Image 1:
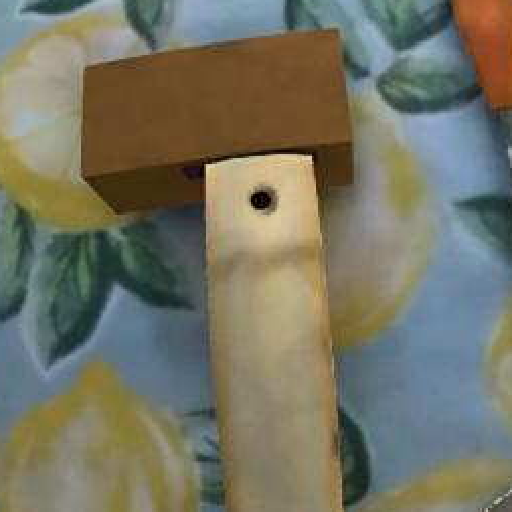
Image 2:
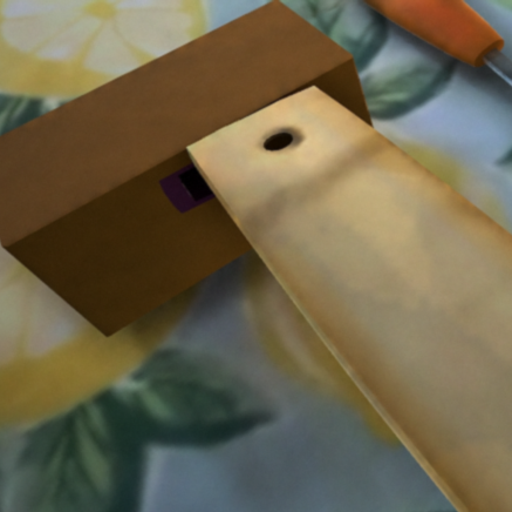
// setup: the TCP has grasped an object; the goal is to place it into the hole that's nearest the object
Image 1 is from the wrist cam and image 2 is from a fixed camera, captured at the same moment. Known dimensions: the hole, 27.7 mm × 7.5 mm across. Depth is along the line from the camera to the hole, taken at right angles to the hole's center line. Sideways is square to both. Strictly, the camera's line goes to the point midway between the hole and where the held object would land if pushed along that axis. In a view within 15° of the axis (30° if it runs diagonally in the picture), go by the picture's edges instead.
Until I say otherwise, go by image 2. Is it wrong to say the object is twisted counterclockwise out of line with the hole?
Yes
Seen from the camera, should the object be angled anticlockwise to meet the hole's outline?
Yes
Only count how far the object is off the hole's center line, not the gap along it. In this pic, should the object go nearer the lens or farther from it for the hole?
Farther
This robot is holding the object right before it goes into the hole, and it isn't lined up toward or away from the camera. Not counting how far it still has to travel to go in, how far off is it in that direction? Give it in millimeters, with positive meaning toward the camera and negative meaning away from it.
+5 mm
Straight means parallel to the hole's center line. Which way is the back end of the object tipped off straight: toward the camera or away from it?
The back end is tipped toward the camera.
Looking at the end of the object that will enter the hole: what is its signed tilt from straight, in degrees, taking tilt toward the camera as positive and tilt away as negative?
-4.3°
